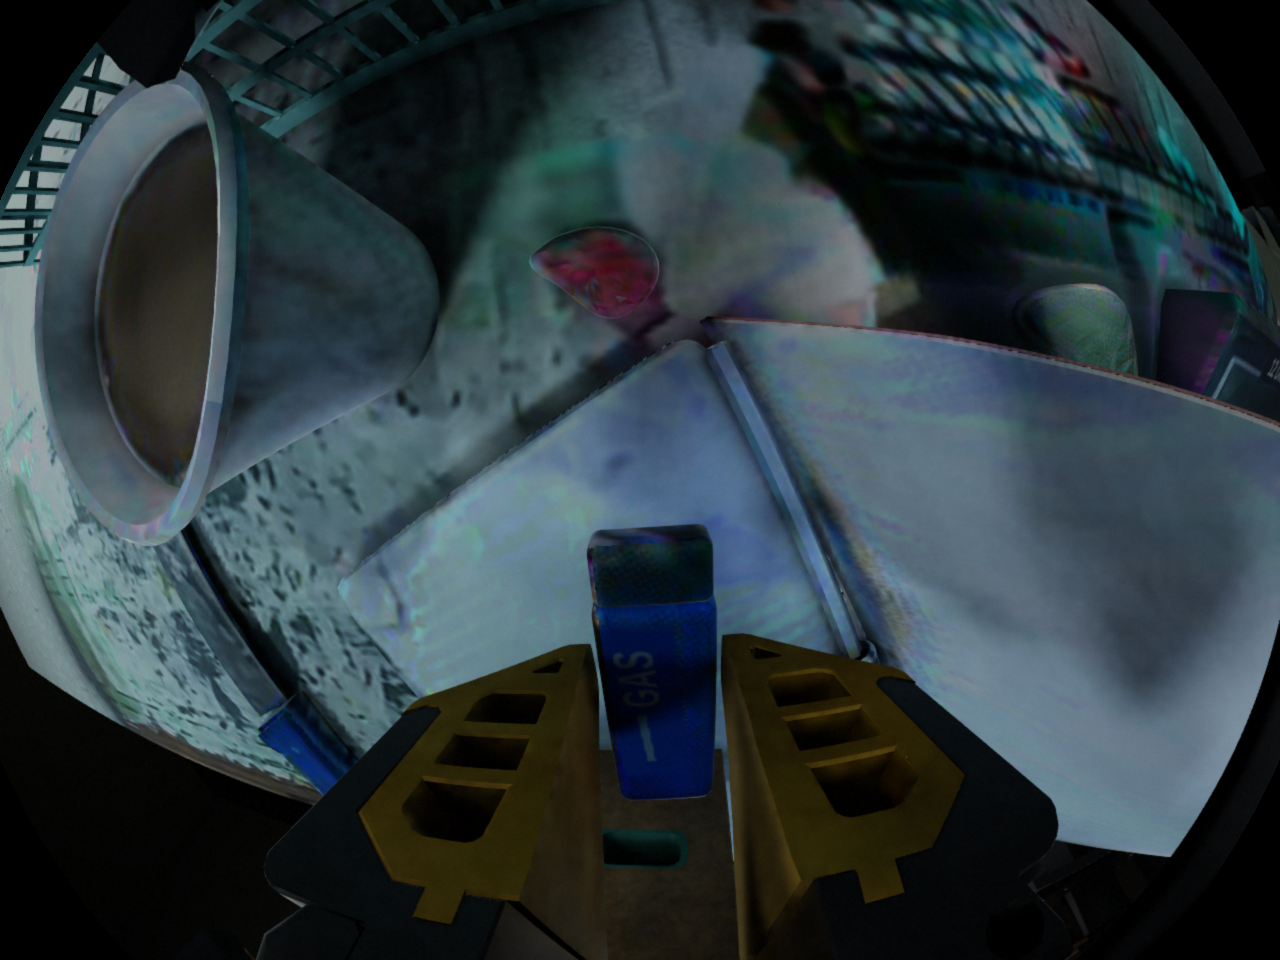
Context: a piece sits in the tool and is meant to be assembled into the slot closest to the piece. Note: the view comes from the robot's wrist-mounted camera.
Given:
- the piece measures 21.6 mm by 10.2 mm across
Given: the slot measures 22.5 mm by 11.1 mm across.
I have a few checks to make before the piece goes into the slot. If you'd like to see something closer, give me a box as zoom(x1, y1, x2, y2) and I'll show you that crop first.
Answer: zoom(390, 500, 840, 950)
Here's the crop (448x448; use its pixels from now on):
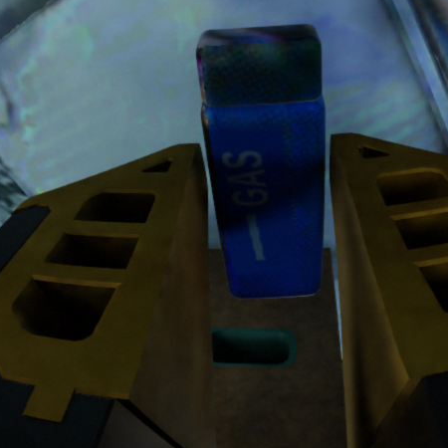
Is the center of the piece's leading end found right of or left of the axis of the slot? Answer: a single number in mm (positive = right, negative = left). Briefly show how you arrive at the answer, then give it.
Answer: Leading end at (275, 286), slot at (247, 347)
Gap along the axis ≈ 27.7 mm
Pushed straight in, it lands at (276, 340)
Its miss has a component of 29.0 px right
Scale that way ≈ 3.66 px/mm
Offset = 29.0 / 3.66 = 7.9 mm
So: 7.9
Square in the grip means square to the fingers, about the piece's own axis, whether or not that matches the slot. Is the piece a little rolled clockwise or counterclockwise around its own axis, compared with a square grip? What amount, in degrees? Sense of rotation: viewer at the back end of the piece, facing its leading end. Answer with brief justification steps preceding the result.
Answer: Across its leading end, its midline runs from (231, 287) to (318, 283)
Square in the fingers, that would run from (231, 287) to (318, 283)
So it's rolled about 0°
So: 0 deg
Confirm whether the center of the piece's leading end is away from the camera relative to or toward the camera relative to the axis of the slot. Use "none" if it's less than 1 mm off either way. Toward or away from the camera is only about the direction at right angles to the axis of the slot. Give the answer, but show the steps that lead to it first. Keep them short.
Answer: Leading end at (275, 286), slot at (247, 347)
Gap along the axis ≈ 27.7 mm
Pushed straight in, it lands at (276, 340)
Its miss has a component of 5.0 px away from the camera
Scale that way ≈ 2.9 px/mm
Offset = 5.0 / 2.9 = 1.7 mm
So: away
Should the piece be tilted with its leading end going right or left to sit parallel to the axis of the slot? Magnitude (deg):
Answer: left, 1 deg
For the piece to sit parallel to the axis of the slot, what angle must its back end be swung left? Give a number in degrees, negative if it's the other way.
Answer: -1
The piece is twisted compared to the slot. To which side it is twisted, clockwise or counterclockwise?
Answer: Counterclockwise
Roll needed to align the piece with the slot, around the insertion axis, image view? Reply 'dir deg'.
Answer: cw 2
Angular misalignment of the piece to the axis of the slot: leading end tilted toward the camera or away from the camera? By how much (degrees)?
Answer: 0 deg
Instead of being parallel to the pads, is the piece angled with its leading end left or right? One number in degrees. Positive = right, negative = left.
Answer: 0
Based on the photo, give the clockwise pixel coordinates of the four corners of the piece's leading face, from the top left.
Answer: (232, 273), (316, 268), (320, 298), (230, 302)
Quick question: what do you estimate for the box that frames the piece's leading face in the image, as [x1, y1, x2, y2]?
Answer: [230, 268, 320, 302]
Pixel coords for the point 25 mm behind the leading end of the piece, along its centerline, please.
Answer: (270, 216)
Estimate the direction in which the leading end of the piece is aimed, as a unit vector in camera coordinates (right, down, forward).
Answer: [0.07, 0.95, 0.29]
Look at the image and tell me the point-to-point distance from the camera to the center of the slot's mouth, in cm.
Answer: 14.4 cm
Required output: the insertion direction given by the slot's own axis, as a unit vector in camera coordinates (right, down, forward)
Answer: [0.05, 0.95, 0.30]
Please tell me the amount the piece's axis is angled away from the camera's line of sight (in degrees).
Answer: 36 deg
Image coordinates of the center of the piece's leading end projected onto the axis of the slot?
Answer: (241, 293)
